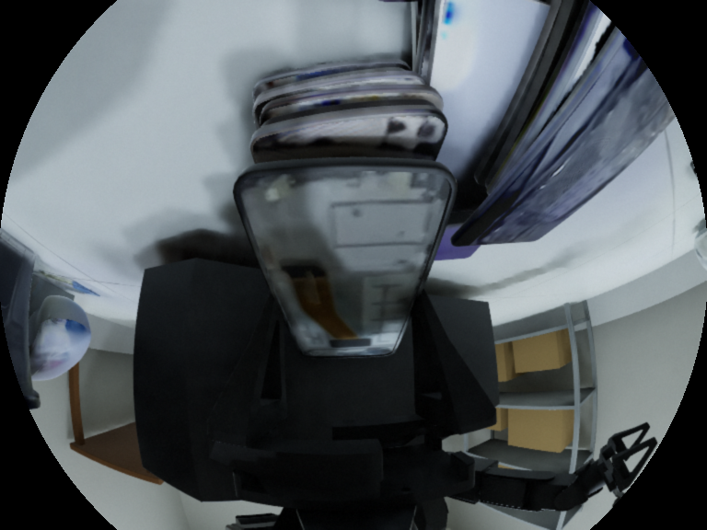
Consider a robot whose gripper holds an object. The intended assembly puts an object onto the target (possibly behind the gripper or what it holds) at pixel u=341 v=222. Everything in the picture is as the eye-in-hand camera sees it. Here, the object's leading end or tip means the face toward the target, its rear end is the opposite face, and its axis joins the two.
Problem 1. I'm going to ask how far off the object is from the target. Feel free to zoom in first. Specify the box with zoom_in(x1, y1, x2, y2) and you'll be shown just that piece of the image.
zoom_in(140, 0, 540, 400)
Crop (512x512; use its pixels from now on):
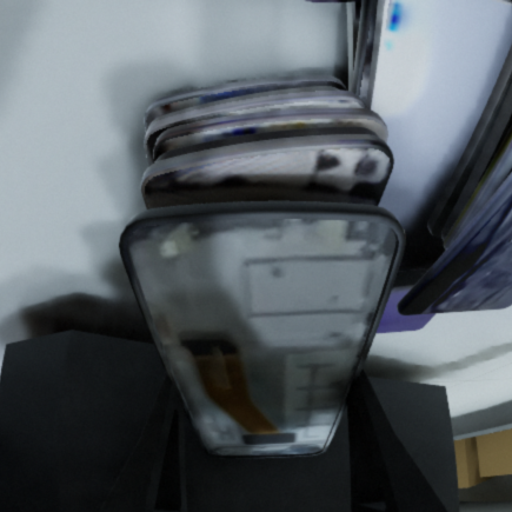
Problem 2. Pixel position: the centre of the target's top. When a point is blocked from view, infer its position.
[257, 284]
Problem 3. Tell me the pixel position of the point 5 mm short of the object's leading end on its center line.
[265, 393]
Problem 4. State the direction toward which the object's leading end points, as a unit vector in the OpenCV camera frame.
[-0.04, -0.76, 0.65]
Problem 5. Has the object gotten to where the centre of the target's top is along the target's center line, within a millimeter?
no
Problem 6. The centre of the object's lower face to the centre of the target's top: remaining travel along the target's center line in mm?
36 mm
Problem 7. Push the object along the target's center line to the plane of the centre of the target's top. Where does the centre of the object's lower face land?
[261, 307]
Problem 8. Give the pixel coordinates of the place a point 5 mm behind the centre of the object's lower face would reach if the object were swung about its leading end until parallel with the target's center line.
[265, 394]
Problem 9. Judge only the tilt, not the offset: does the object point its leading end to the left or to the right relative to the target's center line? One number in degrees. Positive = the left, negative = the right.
-1
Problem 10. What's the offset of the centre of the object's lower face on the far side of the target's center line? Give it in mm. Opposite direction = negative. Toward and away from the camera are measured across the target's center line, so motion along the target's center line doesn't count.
21
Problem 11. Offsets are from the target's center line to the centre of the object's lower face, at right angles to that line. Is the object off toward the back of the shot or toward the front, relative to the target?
Toward the back
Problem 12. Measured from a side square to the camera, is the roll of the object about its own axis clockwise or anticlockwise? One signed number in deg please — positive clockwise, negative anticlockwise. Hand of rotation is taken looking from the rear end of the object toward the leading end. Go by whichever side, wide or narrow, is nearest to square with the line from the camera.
0
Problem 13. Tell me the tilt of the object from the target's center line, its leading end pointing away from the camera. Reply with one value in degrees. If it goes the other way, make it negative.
19
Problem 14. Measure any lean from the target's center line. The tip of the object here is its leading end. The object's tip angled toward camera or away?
away
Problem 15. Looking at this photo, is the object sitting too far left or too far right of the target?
It's sitting too far right.
